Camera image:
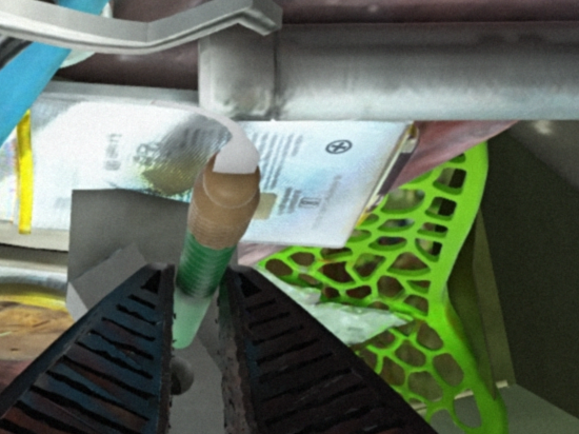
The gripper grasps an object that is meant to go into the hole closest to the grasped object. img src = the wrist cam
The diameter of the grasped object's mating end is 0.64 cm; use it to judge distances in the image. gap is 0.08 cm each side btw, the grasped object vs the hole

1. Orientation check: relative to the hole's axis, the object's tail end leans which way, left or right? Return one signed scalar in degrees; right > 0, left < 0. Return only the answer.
-5
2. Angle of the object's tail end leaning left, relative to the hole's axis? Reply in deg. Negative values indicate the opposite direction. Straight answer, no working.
5
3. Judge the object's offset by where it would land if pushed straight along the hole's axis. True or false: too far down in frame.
False
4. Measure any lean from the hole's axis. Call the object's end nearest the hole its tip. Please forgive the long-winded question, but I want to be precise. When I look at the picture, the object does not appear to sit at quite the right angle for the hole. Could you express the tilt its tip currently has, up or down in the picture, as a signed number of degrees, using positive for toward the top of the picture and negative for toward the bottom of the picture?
+3°
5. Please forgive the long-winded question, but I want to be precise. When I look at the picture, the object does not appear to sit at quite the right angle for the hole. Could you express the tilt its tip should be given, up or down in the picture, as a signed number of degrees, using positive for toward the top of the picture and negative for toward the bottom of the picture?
-3°
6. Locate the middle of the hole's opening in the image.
[175, 375]
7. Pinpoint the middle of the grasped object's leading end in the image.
[179, 333]
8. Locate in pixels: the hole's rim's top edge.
[174, 355]
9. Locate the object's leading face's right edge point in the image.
[194, 333]
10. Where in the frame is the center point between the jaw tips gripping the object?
[196, 276]
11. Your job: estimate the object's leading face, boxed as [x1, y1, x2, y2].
[164, 318, 194, 348]
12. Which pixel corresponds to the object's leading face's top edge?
[178, 317]
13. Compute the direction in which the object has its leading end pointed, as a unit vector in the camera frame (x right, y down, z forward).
[0.04, 0.35, 0.93]
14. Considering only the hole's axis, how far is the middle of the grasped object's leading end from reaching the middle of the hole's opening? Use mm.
Unclear from nearly end-on: about 0 to 18 mm. A side view would help.
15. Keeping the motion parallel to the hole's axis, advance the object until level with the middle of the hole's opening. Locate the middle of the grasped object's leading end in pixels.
[176, 337]
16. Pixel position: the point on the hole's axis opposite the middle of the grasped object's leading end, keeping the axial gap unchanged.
[177, 372]
